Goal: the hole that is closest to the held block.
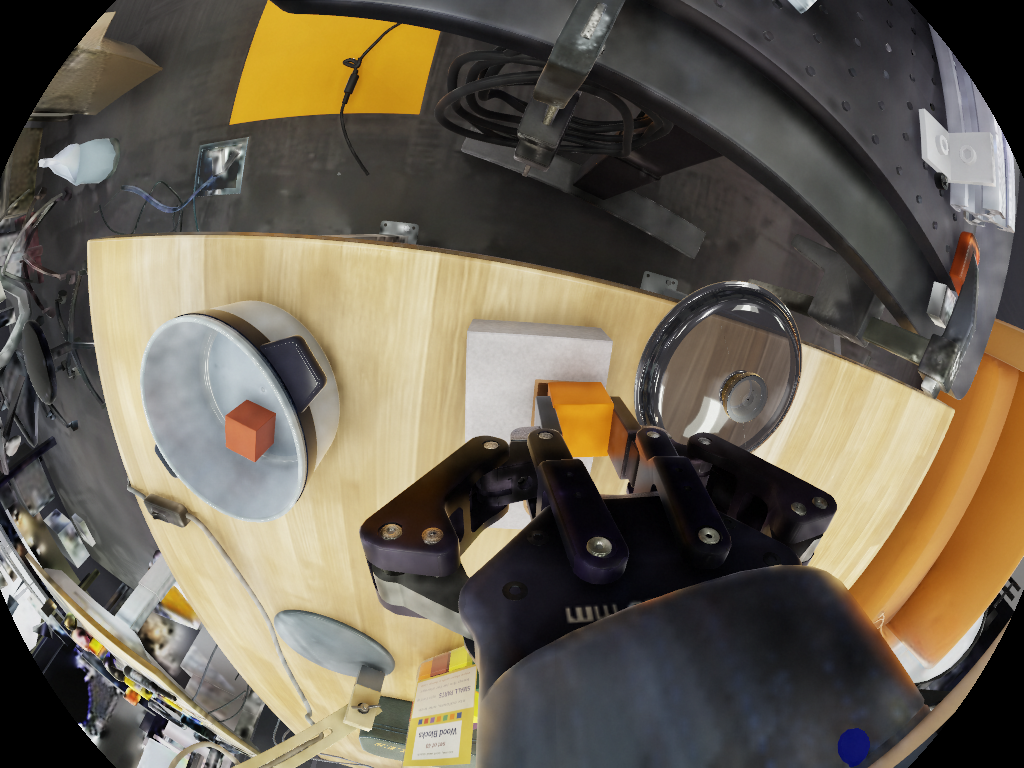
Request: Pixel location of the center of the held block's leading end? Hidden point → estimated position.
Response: x=573, y=406

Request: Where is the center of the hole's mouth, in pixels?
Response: x=563, y=410

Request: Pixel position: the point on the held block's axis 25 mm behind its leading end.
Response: x=582, y=431

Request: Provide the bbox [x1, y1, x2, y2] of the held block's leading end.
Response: [546, 381, 601, 430]

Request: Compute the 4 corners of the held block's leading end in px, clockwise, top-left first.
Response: x=548, y=381, x=601, y=381, x=597, y=429, x=546, y=430

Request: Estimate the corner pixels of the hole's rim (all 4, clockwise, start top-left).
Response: x=538, y=382, x=593, y=386, x=585, y=435, x=533, y=433

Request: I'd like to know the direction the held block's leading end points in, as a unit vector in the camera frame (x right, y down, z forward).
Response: [0.00, -0.37, 0.93]

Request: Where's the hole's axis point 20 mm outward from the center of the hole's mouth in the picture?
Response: x=568, y=429

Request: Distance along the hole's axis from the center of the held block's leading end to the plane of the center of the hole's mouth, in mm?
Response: 1 mm

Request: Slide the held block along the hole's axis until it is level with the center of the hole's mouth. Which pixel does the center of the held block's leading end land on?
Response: x=573, y=405

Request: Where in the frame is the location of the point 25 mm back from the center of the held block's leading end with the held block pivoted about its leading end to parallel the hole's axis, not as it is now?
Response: x=581, y=431

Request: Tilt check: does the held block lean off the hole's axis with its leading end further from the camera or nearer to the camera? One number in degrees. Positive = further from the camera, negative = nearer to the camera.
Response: 0

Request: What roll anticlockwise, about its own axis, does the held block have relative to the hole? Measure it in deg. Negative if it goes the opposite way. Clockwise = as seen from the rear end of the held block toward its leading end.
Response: 4

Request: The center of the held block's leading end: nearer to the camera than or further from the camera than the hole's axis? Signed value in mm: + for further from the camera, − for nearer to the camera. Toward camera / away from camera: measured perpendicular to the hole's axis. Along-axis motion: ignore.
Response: -1

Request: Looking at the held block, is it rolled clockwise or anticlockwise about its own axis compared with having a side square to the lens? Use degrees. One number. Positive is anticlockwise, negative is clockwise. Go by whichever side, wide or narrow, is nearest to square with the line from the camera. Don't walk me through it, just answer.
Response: -21

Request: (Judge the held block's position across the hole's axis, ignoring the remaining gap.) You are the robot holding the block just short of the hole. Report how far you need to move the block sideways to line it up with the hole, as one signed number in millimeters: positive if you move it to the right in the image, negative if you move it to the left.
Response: -5 mm

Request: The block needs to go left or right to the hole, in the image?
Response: Left

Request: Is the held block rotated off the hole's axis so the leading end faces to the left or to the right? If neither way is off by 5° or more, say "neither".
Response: neither
